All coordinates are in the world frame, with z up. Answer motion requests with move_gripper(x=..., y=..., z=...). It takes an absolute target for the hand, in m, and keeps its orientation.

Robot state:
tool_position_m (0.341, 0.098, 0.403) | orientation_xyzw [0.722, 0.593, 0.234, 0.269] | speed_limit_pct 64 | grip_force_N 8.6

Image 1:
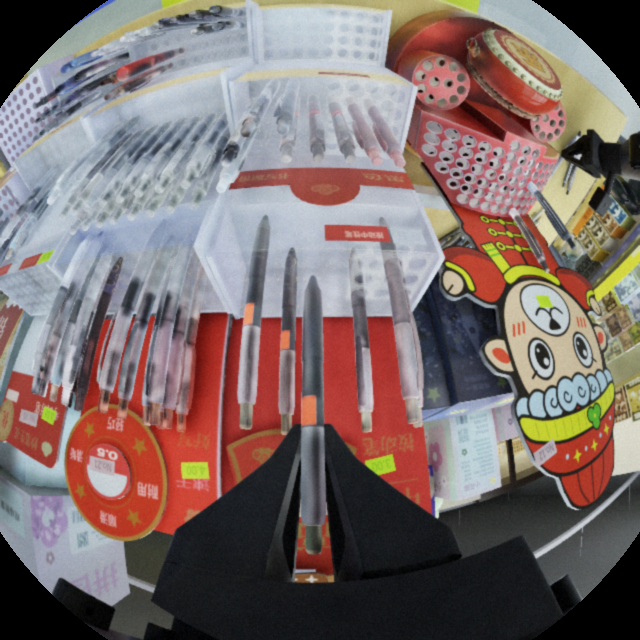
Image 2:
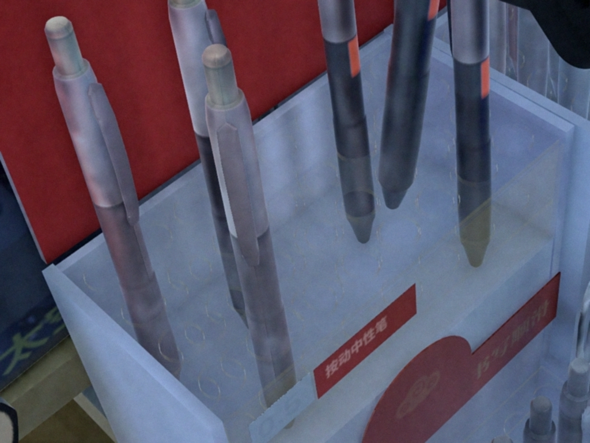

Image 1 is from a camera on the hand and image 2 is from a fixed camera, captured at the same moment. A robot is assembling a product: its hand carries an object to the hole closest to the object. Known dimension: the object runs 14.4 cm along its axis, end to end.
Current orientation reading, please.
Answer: [0.722, 0.593, 0.234, 0.269]
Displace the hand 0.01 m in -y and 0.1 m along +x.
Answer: move_gripper(x=0.441, y=0.088, z=0.403)
